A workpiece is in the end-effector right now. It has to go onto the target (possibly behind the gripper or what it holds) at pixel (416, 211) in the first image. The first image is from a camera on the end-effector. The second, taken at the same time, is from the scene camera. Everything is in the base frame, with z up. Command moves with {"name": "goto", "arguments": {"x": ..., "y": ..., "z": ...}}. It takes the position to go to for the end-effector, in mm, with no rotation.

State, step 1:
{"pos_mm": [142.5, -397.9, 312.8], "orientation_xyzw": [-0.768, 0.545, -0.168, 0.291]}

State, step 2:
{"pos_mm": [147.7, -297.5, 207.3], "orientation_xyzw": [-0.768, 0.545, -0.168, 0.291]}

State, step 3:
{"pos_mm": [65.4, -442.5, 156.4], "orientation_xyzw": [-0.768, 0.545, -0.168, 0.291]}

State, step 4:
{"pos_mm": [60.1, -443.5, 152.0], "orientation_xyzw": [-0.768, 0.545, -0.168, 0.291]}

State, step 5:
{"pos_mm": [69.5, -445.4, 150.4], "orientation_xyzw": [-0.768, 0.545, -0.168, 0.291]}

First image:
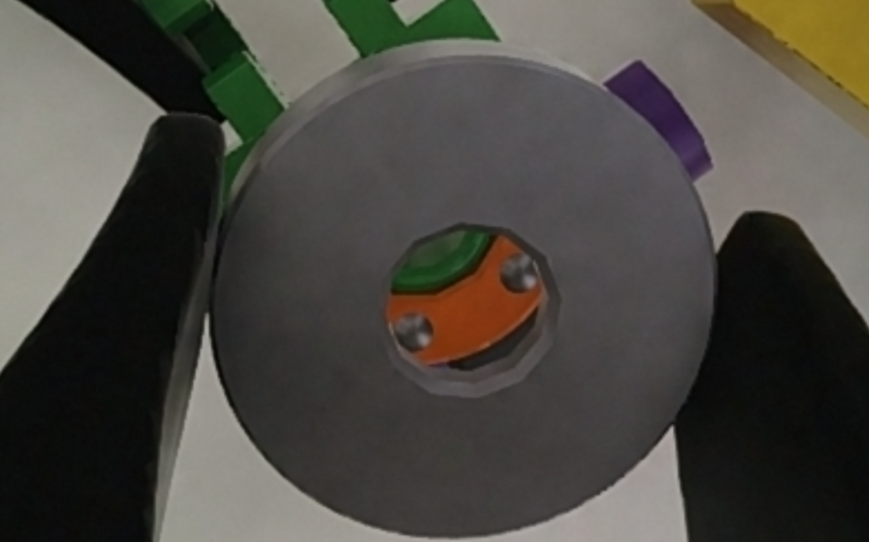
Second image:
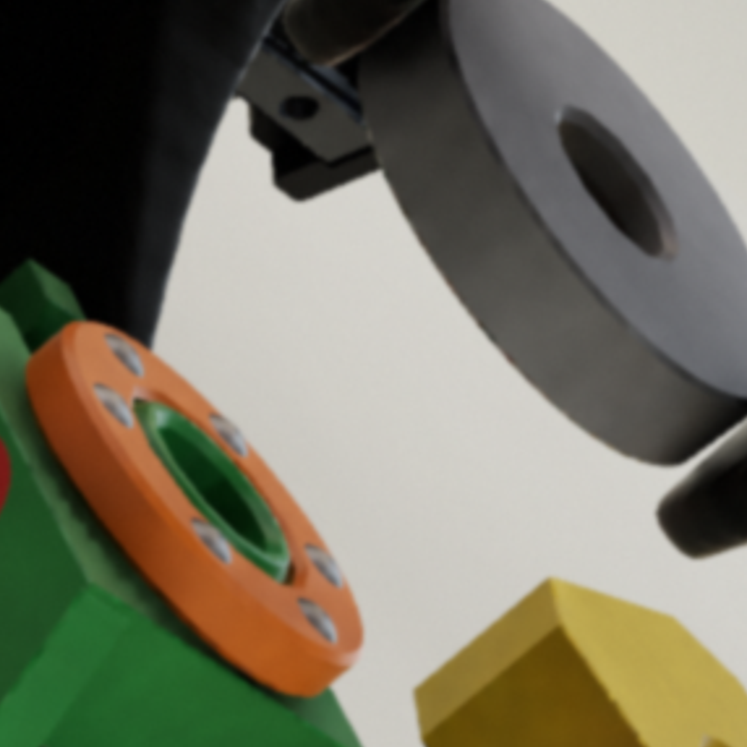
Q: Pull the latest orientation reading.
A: [-0.768, 0.545, -0.168, 0.291]

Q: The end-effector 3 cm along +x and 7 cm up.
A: {"name": "goto", "arguments": {"x": 99.5, "y": -445.4, "z": 220.4}}

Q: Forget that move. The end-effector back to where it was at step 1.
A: {"name": "goto", "arguments": {"x": 142.5, "y": -397.9, "z": 312.8}}
